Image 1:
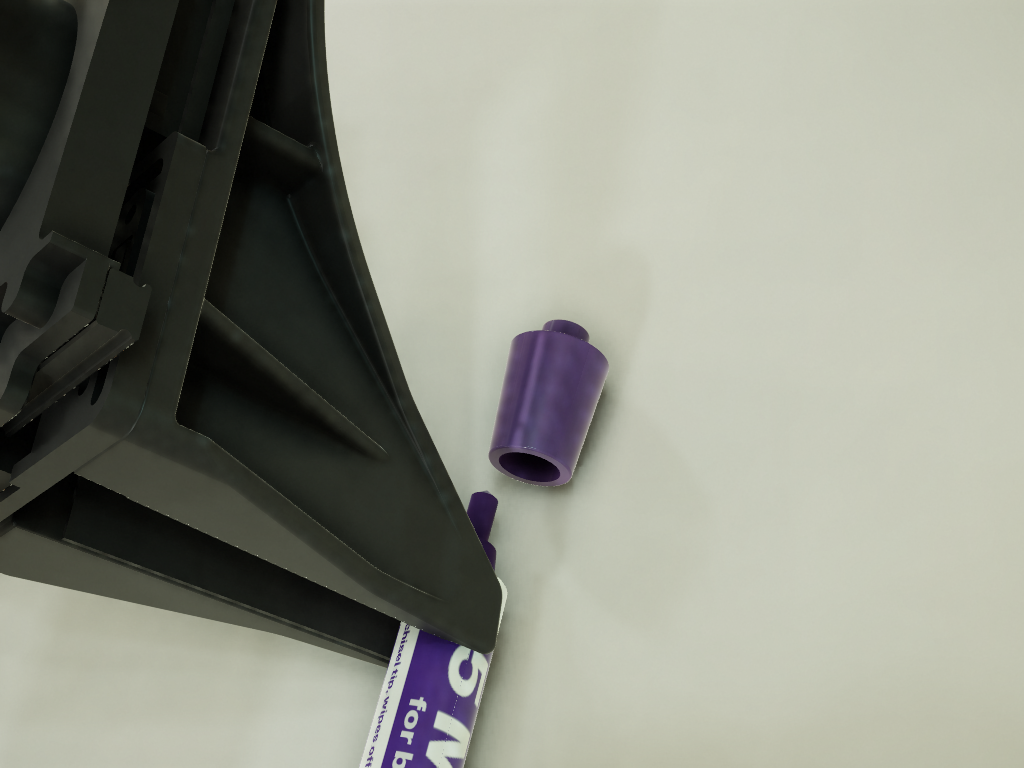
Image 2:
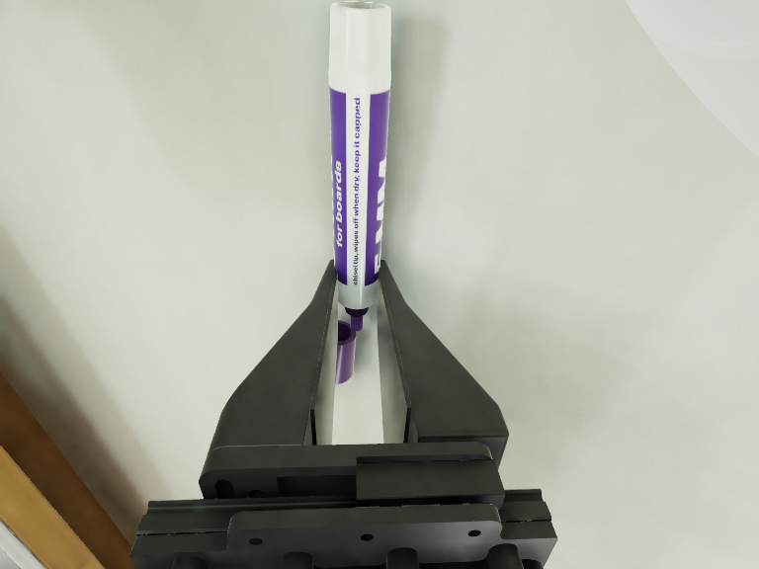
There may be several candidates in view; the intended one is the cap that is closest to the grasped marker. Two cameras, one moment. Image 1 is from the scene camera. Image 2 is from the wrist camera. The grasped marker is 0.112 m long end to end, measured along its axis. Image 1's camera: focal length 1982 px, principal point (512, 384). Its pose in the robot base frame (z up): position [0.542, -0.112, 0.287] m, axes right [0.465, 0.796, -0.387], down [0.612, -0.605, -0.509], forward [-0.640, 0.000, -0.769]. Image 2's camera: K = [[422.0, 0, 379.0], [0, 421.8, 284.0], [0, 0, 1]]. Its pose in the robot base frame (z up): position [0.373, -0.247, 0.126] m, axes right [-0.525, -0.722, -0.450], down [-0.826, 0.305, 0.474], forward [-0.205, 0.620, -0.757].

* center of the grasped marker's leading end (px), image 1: (487, 490)
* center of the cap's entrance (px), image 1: (529, 467)
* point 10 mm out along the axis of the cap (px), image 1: (515, 517)
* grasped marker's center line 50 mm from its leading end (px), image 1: (417, 744)
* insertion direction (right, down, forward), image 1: [0.25, -0.87, 0.44]
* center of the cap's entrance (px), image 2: (338, 331)
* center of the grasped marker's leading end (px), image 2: (356, 330)
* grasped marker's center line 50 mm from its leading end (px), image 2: (357, 226)
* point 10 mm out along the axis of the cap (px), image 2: (340, 313)
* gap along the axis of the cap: 4 mm
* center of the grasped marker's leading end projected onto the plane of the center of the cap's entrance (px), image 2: (355, 338)
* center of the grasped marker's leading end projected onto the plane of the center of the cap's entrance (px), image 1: (493, 468)
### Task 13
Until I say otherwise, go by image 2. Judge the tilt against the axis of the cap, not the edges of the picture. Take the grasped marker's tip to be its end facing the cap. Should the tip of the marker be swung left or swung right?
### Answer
It should be swung left.
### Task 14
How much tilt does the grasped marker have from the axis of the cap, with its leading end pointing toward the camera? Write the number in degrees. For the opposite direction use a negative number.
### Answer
-4
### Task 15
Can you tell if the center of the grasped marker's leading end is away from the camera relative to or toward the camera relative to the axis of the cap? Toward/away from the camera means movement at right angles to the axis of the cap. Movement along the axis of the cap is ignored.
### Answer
toward
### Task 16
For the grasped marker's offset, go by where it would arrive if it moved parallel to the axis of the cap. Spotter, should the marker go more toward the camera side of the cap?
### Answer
No
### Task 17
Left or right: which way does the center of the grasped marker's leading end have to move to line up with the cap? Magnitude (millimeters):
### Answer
left, 7 mm
